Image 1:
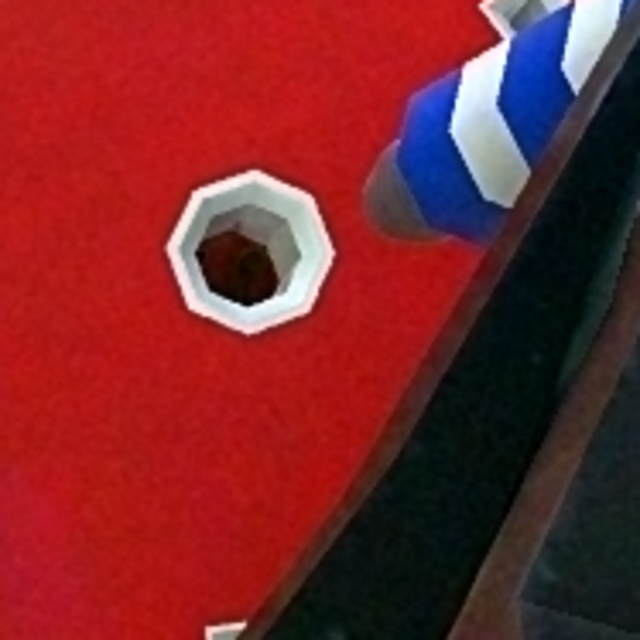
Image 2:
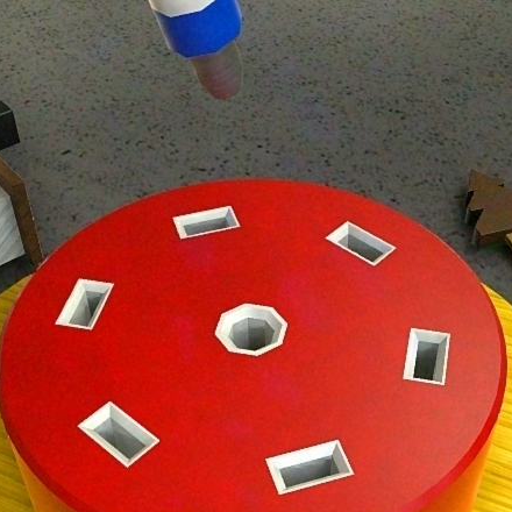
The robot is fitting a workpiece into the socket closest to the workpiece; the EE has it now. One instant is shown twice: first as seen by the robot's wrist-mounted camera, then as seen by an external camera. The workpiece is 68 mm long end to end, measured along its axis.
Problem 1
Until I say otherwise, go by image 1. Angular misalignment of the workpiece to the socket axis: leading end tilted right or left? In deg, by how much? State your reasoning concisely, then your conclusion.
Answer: Leading end at (396, 204)
20 mm back along its center line: (540, 125)
If it were straight, that would be at (464, 130)
The difference has a component of 78.1 px right
At about 14.57 px/mm, that's 78.1 / 14.57 = 5.4 mm
Its top leans asin(5.4 / 20) = 16° that way, so its leading end points left
Answer: 16 degrees left

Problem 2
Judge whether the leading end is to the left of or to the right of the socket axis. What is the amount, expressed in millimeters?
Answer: 2.0 mm right

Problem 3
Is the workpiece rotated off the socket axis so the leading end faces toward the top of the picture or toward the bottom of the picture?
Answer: Down

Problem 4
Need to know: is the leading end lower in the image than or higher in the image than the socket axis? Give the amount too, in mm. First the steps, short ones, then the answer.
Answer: Leading end at (396, 204), socket at (251, 251)
Gap along the axis ≈ 50.9 mm
Pushed straight in, it lands at (266, 342)
Its miss has a component of 89.3 px toward the bottom of the picture
Scale that way ≈ 11.04 px/mm
Offset = 89.3 / 11.04 = 8.1 mm
Answer: 8.1 mm lower

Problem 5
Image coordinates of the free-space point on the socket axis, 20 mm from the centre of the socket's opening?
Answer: (294, 197)

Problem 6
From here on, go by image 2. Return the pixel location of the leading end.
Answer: (227, 89)

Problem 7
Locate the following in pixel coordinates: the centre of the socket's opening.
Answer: (251, 328)

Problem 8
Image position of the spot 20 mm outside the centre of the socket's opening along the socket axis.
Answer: (248, 255)

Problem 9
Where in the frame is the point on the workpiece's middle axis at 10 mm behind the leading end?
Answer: (208, 40)

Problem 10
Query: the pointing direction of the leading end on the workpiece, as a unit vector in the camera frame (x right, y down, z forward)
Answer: [0.27, 0.59, 0.76]

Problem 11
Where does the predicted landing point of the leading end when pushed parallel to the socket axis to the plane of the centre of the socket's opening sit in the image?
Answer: (237, 302)

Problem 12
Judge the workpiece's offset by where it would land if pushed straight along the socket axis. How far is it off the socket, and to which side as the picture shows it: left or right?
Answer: 2.6 mm to the left

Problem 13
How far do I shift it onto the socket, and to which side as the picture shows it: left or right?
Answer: 2.6 mm to the right
